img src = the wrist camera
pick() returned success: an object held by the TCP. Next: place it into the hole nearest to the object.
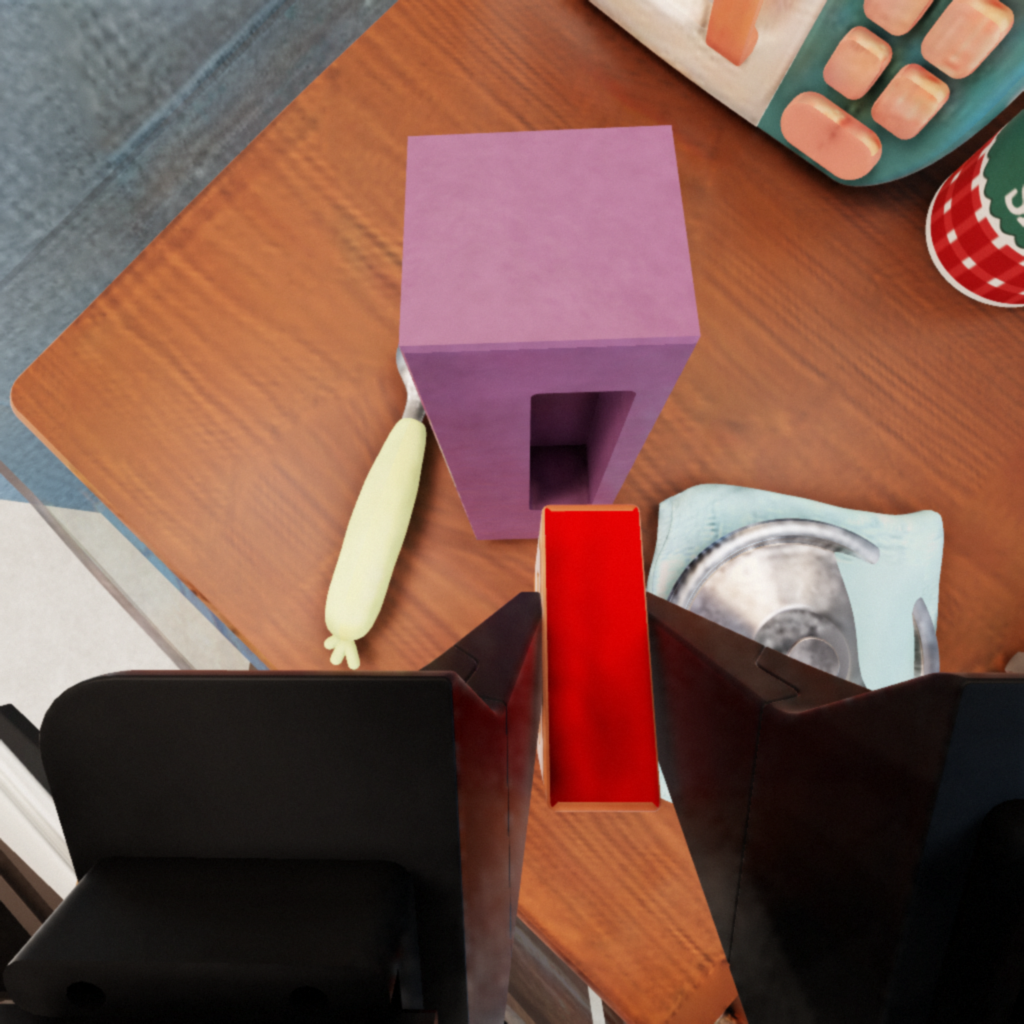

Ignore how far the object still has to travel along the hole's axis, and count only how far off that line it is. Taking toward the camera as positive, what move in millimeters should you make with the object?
5 mm
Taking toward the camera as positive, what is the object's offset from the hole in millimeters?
-5 mm
